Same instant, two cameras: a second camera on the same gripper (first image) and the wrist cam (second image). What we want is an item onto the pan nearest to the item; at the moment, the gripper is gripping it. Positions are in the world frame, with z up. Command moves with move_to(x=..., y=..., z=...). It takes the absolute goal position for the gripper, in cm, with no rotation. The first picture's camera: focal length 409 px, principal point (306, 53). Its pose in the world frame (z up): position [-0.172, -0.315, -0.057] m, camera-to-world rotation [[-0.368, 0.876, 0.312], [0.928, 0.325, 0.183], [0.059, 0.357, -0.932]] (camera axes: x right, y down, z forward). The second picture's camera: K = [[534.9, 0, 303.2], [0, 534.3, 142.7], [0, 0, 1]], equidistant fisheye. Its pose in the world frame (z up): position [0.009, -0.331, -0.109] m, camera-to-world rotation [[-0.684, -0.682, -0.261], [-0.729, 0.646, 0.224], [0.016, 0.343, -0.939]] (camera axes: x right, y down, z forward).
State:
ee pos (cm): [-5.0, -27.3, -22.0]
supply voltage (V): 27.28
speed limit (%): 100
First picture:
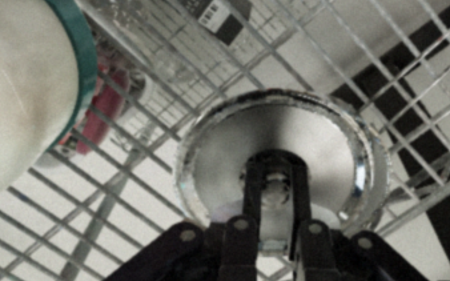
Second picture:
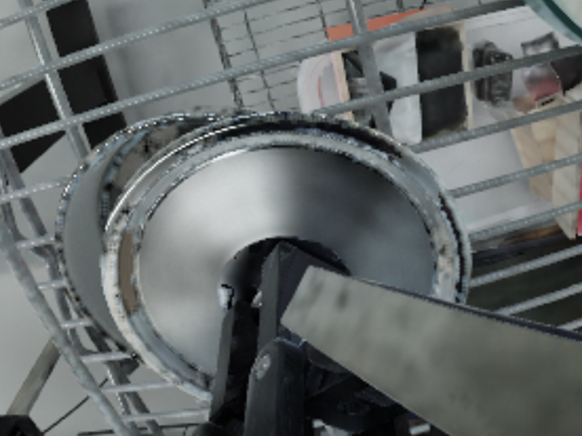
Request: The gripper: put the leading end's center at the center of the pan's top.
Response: move_to(x=-3.8, y=-25.1, z=-23.5)
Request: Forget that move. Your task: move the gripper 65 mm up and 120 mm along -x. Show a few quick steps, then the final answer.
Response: Now at [-5.0, -27.3, -22.0]
Move by [-12.0, 0.0, 6.5]
x: -5.0 - 12.0 = -17.0
y: -27.3 + 0.0 = -27.3
z: -22.0 + 6.5 = -15.5
Answer: move_to(x=-17.0, y=-27.3, z=-15.5)
